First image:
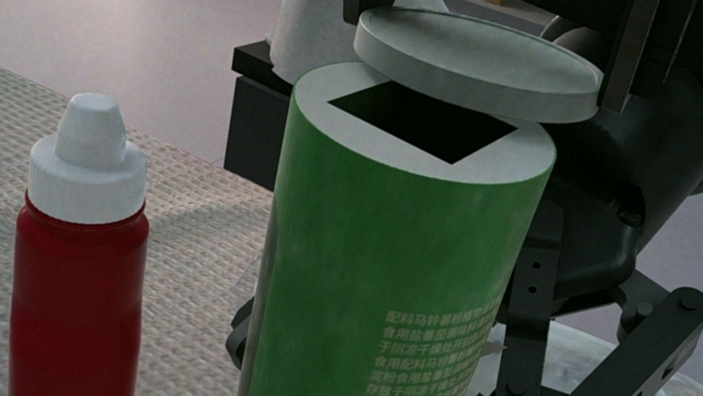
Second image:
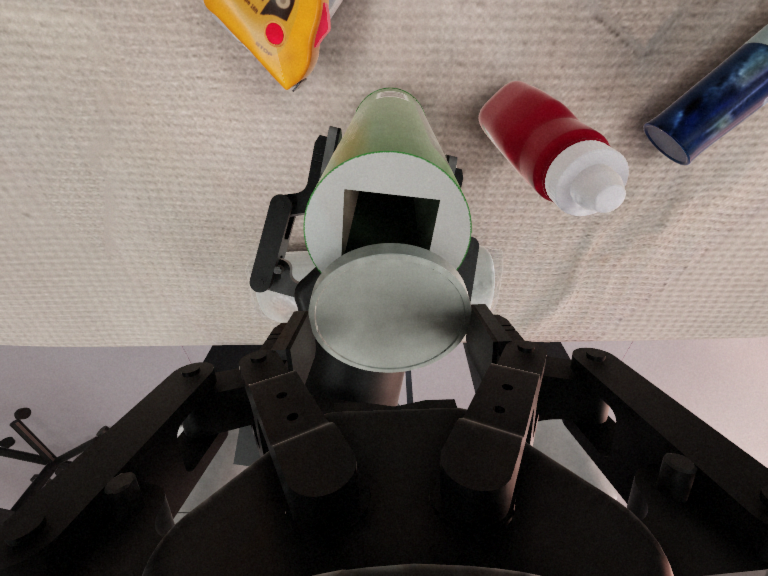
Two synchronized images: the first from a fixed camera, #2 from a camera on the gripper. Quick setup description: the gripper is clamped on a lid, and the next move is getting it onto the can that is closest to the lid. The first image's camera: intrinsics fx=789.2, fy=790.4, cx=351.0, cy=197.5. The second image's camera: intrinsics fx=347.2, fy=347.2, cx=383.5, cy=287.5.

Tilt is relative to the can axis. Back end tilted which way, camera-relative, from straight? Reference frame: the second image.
Away from the camera.
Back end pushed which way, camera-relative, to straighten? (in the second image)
Toward the camera.
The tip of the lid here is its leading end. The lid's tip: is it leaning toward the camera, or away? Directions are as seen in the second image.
toward
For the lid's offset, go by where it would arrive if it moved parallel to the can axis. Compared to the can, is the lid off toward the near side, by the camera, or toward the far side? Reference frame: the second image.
Toward the far side, 34 mm.
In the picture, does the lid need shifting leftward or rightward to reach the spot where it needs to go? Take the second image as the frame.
It needs shifting leftward.
